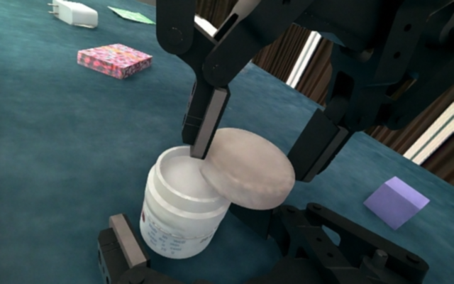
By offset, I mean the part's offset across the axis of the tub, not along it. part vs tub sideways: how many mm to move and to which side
24.0 mm, left

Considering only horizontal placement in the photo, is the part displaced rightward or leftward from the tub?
It's displaced rightward.

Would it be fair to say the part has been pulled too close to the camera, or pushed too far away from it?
pushed

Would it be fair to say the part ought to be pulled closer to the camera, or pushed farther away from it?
pulled
